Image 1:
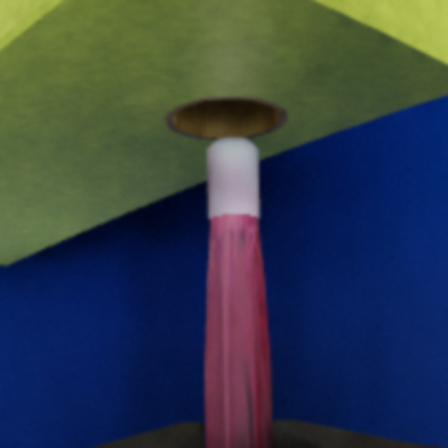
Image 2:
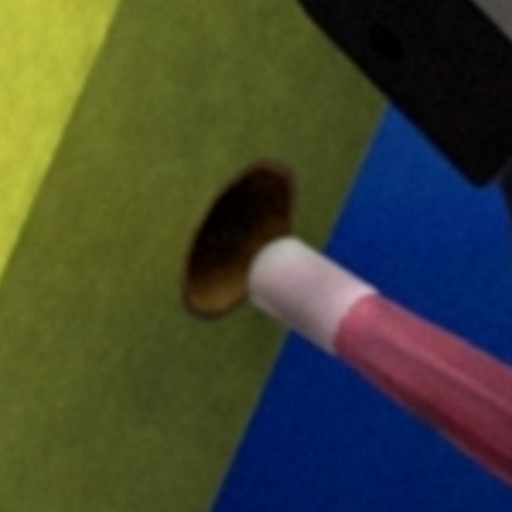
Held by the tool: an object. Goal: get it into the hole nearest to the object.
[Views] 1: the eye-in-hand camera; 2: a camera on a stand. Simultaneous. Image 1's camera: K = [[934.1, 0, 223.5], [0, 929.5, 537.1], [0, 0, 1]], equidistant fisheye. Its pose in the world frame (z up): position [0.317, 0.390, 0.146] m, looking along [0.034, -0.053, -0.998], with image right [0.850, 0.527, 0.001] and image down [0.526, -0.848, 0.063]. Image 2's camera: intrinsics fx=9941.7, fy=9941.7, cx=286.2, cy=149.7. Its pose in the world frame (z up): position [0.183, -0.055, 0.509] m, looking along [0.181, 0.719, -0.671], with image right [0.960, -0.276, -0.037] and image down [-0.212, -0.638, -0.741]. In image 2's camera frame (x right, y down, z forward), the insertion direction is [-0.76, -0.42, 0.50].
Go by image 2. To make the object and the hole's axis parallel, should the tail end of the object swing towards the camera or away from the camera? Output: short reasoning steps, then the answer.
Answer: If it were straight, the object would be seen about 60° from end-on
It's seen about 64° from end-on
Its tail end leans 64 - 60 = 4° away from the camera, so its leading end points towards the camera
=> towards
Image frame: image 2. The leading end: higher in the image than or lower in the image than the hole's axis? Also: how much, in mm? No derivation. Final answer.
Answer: lower, 0.6 mm
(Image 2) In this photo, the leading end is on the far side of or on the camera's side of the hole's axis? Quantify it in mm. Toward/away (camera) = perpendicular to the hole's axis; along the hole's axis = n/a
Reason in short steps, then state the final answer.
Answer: Image 2: leading end at [262, 263], hole at [238, 239]
Image 1: leading end at [232, 139], hole at [226, 119]
Let g be the gap along the axis, d the offset away from image 2's camera, and s the offset downward in image 2
s ≈ 0.6 mm
In image 2 it looks 2.2 mm out along the axis: 0.87 g + 0.5 d = 2.2
In image 1 it looks 0.5 mm across the axis (right is positive): 0.61 d - 0.79 s = 0.5
Solving: g = 1.6 mm, d = 1.6 mm
=> far side, 1.6 mm
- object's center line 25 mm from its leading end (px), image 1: [237, 385]
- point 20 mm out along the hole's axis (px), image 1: [232, 313]
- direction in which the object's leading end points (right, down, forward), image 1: [-0.02, -0.99, -0.16]
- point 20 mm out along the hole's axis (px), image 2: [468, 367]
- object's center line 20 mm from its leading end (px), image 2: [491, 412]
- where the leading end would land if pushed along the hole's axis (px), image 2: [244, 253]
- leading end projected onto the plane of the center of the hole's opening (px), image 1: [231, 125]
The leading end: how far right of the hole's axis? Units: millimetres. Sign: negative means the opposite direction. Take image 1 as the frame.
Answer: 0.5
